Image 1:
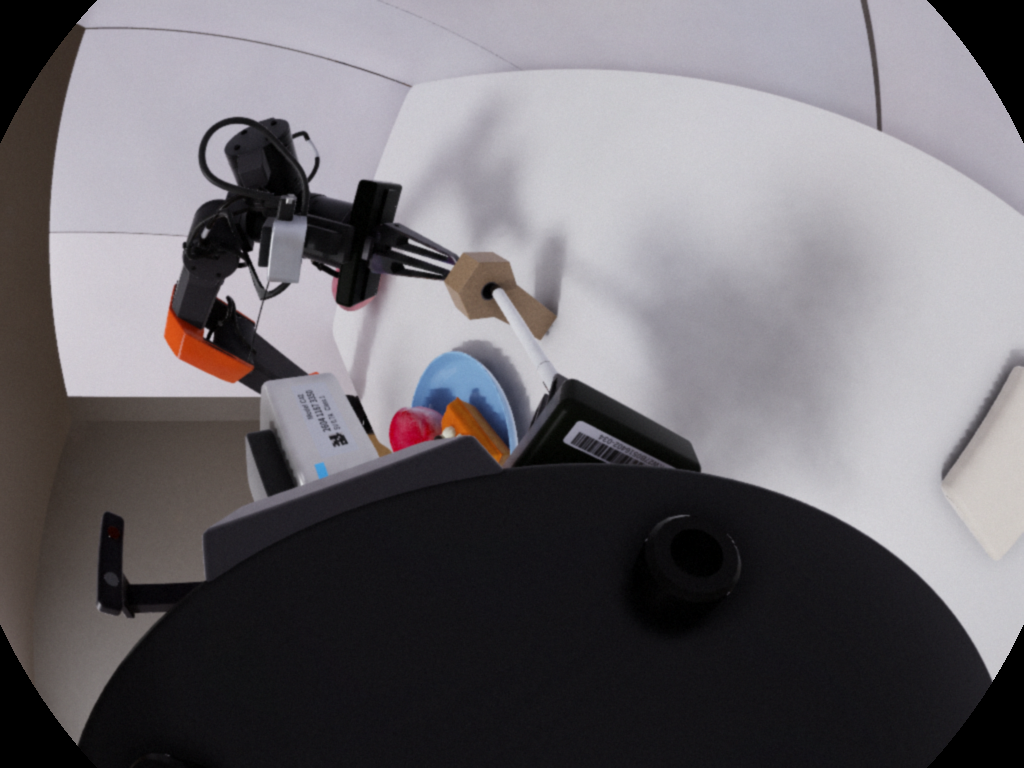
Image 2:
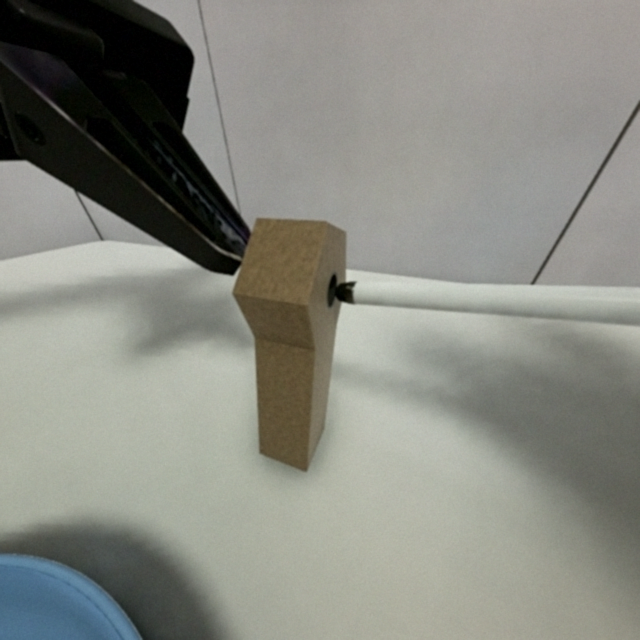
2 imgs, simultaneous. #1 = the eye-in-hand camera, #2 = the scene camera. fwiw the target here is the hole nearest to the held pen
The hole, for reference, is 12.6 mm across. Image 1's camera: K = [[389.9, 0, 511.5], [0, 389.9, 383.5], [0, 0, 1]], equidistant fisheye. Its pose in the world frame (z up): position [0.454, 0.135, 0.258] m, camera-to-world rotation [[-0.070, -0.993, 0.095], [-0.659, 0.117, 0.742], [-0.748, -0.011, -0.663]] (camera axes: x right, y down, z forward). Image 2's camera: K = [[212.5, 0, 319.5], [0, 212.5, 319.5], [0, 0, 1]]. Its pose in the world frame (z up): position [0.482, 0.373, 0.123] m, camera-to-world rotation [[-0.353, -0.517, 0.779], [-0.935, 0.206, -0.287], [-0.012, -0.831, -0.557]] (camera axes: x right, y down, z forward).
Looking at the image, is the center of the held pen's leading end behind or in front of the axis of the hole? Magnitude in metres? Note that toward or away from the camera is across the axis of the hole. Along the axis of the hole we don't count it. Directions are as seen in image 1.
0.001 m behind

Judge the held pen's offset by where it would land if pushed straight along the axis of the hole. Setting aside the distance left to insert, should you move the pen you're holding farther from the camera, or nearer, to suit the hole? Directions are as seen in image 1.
Nearer

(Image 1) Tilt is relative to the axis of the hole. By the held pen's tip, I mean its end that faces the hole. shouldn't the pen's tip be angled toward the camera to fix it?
yes

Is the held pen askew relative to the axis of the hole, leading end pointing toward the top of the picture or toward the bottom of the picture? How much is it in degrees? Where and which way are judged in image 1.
12° up
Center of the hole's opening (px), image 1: [489, 291]
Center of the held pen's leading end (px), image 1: [494, 287]
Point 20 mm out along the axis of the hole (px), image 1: [504, 302]
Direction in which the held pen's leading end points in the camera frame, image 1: [-0.34, -0.67, 0.66]
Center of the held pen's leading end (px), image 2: [335, 292]
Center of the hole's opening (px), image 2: [332, 290]
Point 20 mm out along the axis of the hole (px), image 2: [387, 298]
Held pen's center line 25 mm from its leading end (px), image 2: [402, 295]
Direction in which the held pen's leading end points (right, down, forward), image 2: [-0.86, -0.11, 0.50]
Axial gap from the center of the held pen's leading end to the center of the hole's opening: 0.000 m
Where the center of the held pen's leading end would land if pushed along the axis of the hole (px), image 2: [335, 292]
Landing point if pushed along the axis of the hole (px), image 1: [494, 287]

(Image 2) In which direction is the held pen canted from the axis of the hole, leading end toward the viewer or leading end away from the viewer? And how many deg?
13° away

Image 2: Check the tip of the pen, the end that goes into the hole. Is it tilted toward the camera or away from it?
Away from it
